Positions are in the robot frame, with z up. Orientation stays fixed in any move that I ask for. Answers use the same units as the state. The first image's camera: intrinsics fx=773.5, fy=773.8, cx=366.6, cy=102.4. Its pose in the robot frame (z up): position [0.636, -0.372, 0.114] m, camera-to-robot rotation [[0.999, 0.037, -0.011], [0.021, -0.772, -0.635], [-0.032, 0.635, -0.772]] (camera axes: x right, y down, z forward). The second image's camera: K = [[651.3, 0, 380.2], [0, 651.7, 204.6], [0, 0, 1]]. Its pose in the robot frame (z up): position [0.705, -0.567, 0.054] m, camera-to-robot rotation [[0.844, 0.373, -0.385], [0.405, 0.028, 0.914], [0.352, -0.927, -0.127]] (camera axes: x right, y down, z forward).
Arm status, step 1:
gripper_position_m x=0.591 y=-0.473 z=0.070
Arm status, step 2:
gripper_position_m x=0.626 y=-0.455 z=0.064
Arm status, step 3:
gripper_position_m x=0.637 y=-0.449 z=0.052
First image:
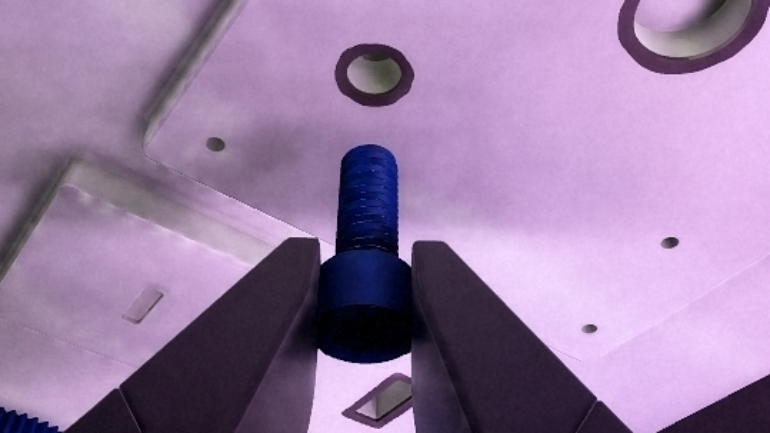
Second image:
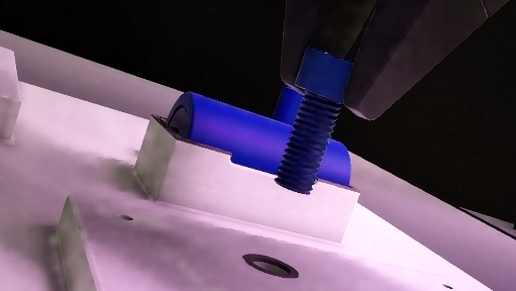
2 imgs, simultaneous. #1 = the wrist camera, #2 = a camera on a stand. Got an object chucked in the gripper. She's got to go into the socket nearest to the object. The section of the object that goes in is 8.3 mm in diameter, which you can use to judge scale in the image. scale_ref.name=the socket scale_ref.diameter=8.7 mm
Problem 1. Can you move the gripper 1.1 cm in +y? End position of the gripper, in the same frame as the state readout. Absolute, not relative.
x=0.637 y=-0.438 z=0.052
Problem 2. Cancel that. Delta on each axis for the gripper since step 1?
x=0.046 y=0.024 z=-0.018
